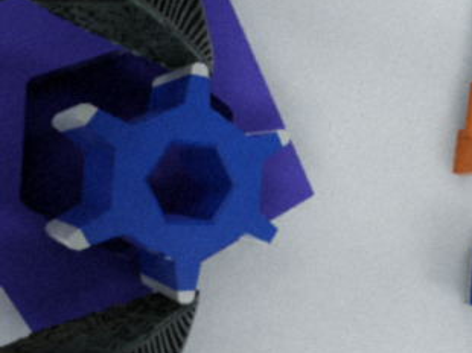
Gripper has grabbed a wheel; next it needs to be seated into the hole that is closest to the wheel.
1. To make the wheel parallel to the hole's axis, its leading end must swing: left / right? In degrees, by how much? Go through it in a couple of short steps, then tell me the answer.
Leading end at (154, 180)
30 mm back along its center line: (185, 182)
If it were straight, that would be at (182, 181)
The difference has a component of 2.5 px right
At about 3.33 px/mm, that's 2.5 / 3.33 = 0.8 mm
Its back end leans asin(0.8 / 30) = 2° that way, so its leading end points left
So: 2 degrees right

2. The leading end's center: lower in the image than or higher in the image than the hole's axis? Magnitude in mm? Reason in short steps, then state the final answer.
Leading end at (154, 180), hole at (138, 151)
Gap along the axis ≈ 2.3 mm
Pushed straight in, it lands at (152, 180)
Its miss has a component of 29.3 px down in the image
Scale that way ≈ 2.87 px/mm
Offset = 29.3 / 2.87 = 10.2 mm
So: 10.2 mm lower

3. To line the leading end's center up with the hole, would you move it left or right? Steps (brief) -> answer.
Leading end at (154, 180), hole at (138, 151)
Gap along the axis ≈ 2.3 mm
Pushed straight in, it lands at (152, 180)
Its miss has a component of 13.9 px right
Scale that way ≈ 3.05 px/mm
Offset = 13.9 / 3.05 = 4.6 mm
So: Left
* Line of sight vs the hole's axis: 14 degrees
